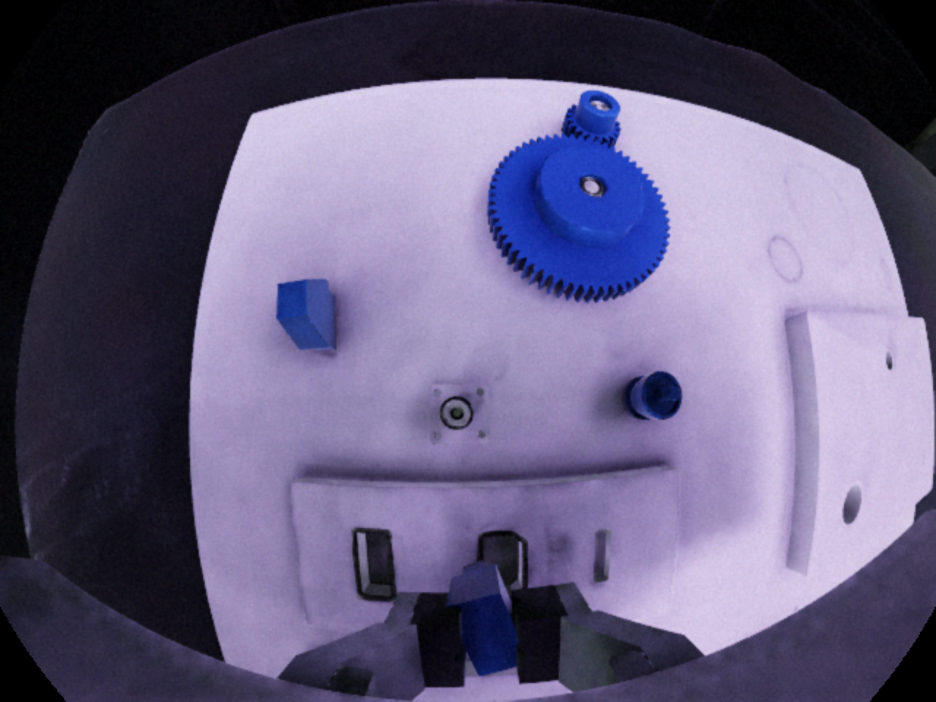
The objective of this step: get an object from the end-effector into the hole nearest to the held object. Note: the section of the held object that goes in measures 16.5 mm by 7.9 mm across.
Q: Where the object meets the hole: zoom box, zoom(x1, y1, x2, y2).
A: zoom(420, 500, 570, 650)
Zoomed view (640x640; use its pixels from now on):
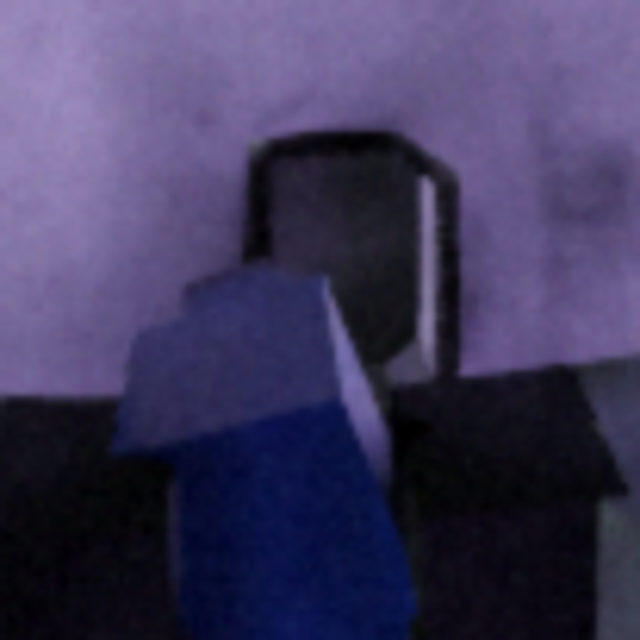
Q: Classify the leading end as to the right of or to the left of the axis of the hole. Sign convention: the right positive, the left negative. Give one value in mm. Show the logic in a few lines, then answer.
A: Leading end at [280, 370], hole at [353, 292]
Gap along the axis ≈ 2.7 mm
Pushed straight in, it lands at [279, 353]
Its miss has a component of 81.2 px to the left
Scale that way ≈ 15.19 px/mm
Offset = 81.2 / 15.19 = 5.3 mm
Final answer: -5.3
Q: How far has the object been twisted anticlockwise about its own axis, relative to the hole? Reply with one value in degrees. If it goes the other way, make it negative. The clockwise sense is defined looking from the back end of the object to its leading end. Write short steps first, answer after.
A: Across its leading end, its midline runs from [222, 387] to [337, 352]
Matched to the hole, that would run from [219, 371] to [341, 368]
So it's rolled about 18° anticlockwise
Final answer: 18
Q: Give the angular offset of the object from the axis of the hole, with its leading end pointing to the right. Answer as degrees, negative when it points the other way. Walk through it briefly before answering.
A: Leading end at [280, 370]
20 mm back along its center line: [287, 527]
If it were straight, that would be at [289, 525]
The difference has a component of 2.6 px to the left
At about 18.92 px/mm, that's 2.6 / 18.92 = 0.1 mm
Its back end leans asin(0.1 / 20) = 0° that way
Final answer: 0
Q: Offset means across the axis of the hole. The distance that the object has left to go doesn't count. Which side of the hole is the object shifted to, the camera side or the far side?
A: The far side, 3.9 mm.
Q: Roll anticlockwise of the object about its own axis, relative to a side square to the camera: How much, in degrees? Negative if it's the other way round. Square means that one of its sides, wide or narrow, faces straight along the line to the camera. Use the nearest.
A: 17
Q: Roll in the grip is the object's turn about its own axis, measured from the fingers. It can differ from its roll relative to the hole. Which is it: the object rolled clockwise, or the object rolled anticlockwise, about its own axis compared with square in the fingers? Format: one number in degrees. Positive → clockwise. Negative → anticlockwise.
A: -17
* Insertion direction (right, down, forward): [0.02, 0.18, 0.98]
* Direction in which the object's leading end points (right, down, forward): [0.03, 0.17, 0.98]
